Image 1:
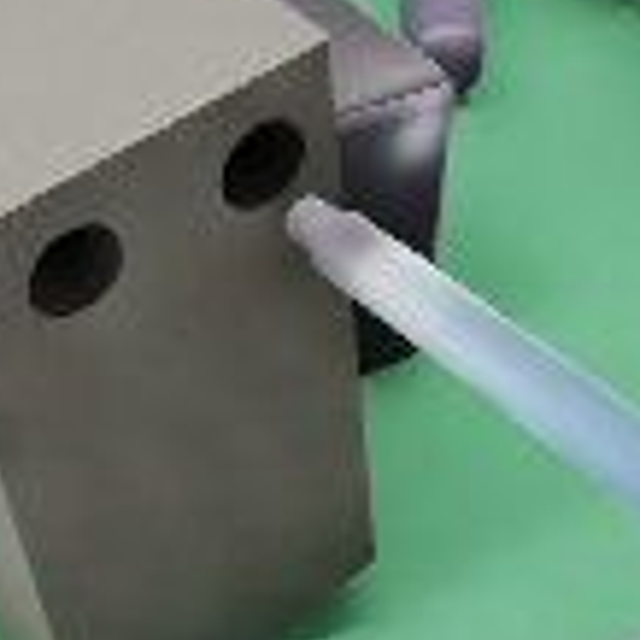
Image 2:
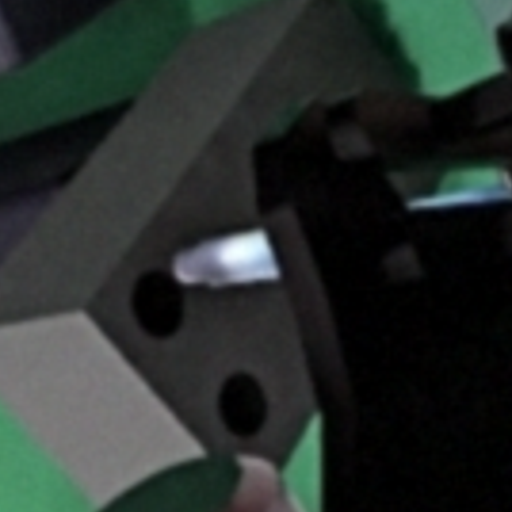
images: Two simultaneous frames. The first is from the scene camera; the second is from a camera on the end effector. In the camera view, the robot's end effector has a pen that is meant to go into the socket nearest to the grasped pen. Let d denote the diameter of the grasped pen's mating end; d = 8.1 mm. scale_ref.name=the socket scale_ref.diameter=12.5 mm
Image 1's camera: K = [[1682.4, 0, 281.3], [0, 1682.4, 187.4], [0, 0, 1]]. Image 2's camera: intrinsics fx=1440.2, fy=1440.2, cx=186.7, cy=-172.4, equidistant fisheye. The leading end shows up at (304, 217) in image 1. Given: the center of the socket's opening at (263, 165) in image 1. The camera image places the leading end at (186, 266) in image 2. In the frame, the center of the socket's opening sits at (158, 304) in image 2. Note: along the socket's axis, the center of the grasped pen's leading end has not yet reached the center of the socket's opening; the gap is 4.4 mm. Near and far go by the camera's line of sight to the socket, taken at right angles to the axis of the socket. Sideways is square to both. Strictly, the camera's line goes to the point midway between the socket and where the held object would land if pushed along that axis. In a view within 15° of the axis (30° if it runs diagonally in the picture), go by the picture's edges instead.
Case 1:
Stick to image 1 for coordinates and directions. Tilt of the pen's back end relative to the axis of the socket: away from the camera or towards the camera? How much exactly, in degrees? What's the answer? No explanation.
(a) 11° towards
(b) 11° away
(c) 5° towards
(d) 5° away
c
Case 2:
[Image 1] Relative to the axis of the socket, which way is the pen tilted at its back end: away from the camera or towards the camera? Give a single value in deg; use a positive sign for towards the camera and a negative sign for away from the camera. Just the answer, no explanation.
+5
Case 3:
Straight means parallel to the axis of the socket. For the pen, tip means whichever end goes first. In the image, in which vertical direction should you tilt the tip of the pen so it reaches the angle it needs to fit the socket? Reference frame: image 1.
Up
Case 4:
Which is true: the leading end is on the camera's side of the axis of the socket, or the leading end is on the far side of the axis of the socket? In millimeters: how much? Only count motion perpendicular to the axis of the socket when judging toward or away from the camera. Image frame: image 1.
far side, 7 mm
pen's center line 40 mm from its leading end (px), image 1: (534, 385)
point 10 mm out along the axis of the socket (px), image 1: (314, 207)
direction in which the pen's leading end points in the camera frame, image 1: [-0.59, -0.42, 0.69]
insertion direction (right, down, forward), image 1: [-0.60, -0.50, 0.63]
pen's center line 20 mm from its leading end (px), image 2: (262, 254)
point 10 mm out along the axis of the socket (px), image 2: (197, 296)
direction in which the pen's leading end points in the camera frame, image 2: [-0.62, 0.32, 0.71]
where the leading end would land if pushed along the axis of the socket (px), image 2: (169, 269)
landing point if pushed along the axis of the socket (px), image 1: (282, 199)
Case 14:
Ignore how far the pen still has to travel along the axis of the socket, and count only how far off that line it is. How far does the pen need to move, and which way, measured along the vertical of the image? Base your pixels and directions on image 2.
6 mm toward the bottom
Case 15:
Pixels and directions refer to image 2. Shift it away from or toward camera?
Toward
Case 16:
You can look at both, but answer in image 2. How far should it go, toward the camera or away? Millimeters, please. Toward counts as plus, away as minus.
+4 mm
